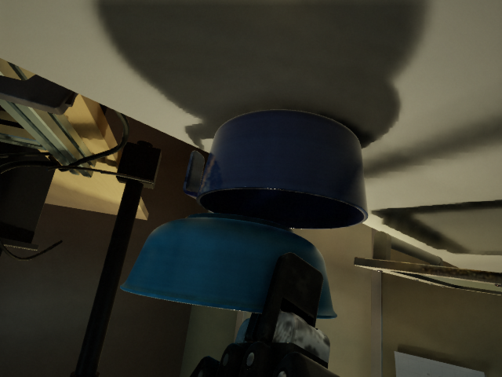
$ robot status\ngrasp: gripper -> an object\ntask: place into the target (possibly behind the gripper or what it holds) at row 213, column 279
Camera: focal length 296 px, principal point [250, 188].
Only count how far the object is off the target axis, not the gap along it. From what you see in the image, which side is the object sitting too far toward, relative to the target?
The left

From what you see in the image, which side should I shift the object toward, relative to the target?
The right

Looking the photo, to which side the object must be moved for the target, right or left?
Right

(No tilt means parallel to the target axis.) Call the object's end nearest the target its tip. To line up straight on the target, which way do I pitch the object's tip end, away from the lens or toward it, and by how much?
Toward the lens, 2°

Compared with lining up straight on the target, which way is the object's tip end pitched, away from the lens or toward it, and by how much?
Away from the lens, 2°

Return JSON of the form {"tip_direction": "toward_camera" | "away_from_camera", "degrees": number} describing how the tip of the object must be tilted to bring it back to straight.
{"tip_direction": "toward_camera", "degrees": 2}
